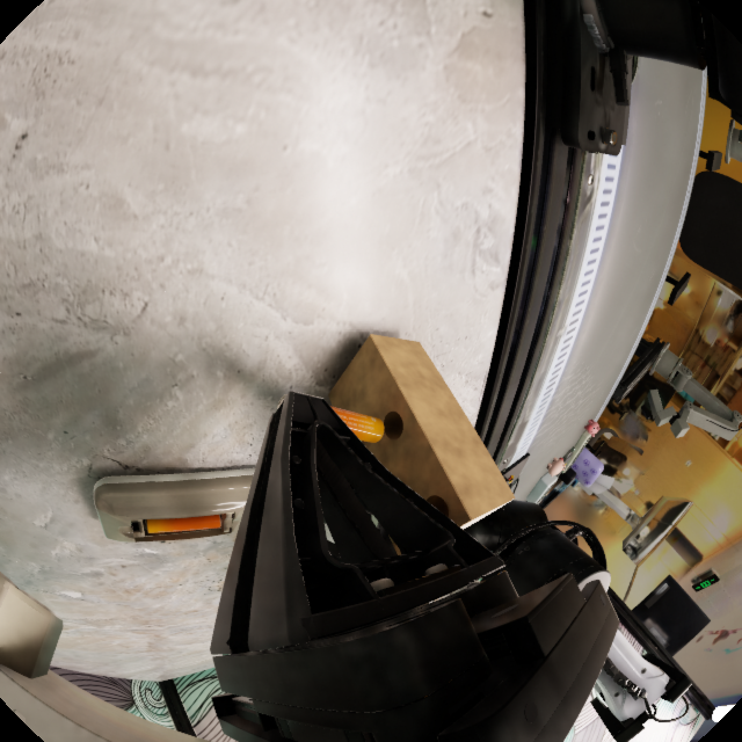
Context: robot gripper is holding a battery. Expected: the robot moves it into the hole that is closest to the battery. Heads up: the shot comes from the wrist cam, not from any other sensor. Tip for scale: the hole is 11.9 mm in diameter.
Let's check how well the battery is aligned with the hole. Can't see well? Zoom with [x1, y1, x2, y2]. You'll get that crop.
[340, 380, 460, 500]
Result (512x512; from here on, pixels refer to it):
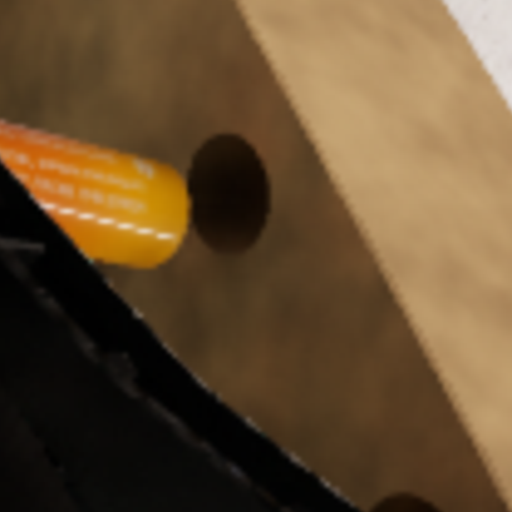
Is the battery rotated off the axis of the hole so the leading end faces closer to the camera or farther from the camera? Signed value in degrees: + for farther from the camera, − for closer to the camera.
2
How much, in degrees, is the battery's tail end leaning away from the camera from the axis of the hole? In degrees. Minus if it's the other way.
-2
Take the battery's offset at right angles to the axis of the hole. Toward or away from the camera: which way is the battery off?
Away from the camera
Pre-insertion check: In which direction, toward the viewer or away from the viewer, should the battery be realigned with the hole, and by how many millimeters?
Toward the viewer, 3.6 mm
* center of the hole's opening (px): (226, 194)
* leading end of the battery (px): (157, 216)
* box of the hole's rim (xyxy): [186, 133, 269, 255]
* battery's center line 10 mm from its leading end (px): (77, 198)
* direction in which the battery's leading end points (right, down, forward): [0.74, 0.27, 0.61]
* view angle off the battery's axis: 49°
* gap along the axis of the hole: 6.0 mm
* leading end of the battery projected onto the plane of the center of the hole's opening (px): (203, 212)
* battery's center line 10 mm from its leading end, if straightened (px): (74, 222)
